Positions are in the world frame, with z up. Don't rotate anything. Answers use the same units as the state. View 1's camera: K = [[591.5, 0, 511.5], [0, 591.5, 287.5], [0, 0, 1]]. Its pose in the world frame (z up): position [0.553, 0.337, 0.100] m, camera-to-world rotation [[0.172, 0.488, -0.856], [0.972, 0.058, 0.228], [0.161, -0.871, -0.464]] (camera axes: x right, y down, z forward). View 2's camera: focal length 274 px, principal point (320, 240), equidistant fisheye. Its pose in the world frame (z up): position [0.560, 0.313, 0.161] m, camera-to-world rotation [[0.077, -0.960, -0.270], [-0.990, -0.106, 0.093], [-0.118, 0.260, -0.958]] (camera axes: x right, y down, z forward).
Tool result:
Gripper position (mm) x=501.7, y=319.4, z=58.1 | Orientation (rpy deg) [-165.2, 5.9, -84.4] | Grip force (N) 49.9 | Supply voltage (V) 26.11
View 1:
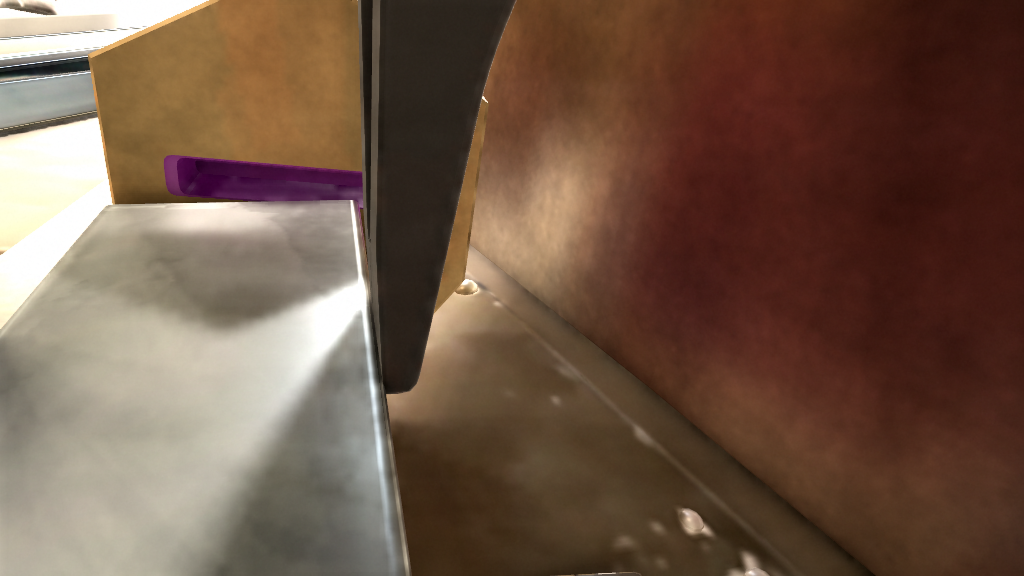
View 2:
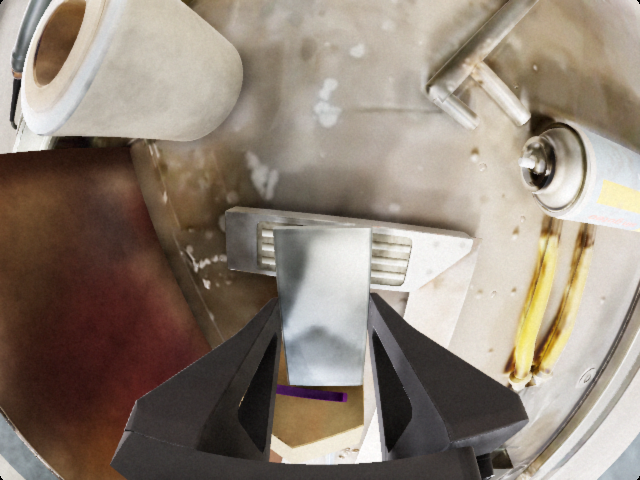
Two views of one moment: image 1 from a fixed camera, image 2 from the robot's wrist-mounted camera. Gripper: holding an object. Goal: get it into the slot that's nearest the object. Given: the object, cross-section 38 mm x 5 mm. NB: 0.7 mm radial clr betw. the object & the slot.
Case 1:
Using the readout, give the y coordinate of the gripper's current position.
319.4
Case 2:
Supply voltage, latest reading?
26.11 V
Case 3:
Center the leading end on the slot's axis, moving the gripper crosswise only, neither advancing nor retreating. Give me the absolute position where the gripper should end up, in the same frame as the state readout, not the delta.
x=501.4, y=328.9, z=62.0
